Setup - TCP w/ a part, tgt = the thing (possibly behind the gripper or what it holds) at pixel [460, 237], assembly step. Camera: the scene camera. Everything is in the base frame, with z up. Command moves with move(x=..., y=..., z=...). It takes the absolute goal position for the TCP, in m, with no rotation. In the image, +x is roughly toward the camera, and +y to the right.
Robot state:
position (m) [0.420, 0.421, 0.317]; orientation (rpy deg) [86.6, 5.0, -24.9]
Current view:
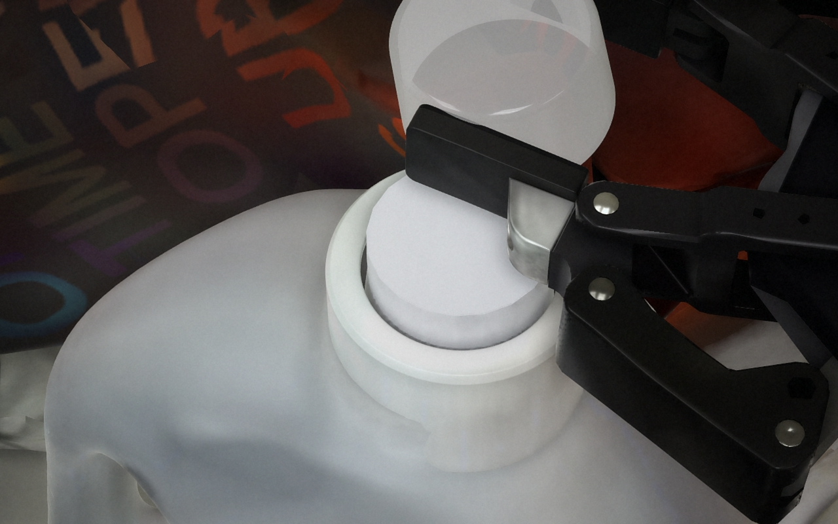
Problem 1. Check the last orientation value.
[86.6, 5.0, -24.9]
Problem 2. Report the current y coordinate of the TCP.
0.421 m
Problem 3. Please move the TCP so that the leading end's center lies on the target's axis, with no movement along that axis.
move(x=0.444, y=0.411, z=0.317)
